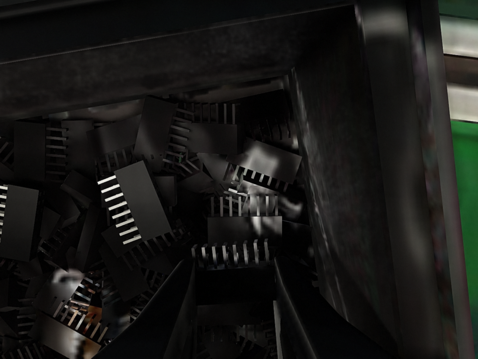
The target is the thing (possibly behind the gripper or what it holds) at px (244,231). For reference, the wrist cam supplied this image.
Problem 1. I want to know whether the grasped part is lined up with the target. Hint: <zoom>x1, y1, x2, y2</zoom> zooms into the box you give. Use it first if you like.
<zoom>170, 170, 340, 340</zoom>
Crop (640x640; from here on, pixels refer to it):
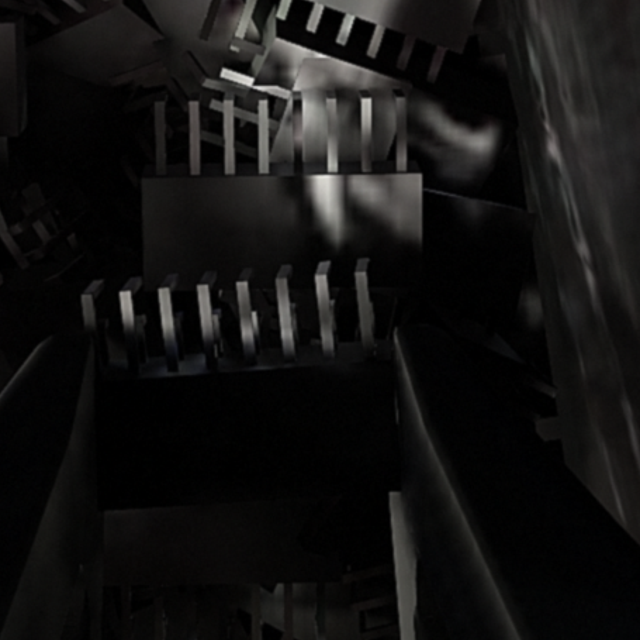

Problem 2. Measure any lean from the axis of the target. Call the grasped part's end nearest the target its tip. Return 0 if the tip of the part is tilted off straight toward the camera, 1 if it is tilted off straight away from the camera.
1

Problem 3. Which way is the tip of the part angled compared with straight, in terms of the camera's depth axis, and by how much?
Away from the camera, 2.0°

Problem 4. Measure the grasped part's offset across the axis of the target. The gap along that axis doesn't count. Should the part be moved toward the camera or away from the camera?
toward the camera

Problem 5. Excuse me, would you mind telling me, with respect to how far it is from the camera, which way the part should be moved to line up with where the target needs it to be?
Nearer the camera

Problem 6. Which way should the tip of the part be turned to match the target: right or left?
Left

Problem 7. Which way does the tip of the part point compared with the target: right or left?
Right

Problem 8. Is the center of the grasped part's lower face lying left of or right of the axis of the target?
left

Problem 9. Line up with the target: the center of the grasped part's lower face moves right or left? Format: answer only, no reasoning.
right

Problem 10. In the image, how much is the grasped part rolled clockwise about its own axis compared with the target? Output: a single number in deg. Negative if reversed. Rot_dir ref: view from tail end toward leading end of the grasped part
-5.3

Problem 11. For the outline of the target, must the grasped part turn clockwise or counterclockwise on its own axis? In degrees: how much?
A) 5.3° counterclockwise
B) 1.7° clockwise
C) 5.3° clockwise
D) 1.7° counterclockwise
C

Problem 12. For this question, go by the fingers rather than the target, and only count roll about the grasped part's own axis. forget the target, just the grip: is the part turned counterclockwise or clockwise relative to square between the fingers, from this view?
counterclockwise

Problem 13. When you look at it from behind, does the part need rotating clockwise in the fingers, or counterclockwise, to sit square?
clockwise

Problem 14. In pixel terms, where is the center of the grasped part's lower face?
[241, 372]

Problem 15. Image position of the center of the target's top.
[282, 232]

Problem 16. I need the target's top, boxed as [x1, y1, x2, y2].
[140, 172, 423, 292]

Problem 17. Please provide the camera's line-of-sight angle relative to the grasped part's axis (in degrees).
17.6

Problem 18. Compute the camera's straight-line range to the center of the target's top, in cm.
12.8 cm

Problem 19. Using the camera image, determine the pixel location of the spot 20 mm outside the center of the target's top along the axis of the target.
[286, 309]

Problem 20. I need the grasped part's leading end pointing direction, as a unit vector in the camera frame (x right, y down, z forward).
[0.11, -0.09, 0.99]

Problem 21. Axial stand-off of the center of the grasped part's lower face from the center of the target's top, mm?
Unclear from nearly end-on: roughly 7 to 21 mm. A side view would settle it.

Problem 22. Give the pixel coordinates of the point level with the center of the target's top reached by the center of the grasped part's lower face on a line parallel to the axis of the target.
[243, 315]

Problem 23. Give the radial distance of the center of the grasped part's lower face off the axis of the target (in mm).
7
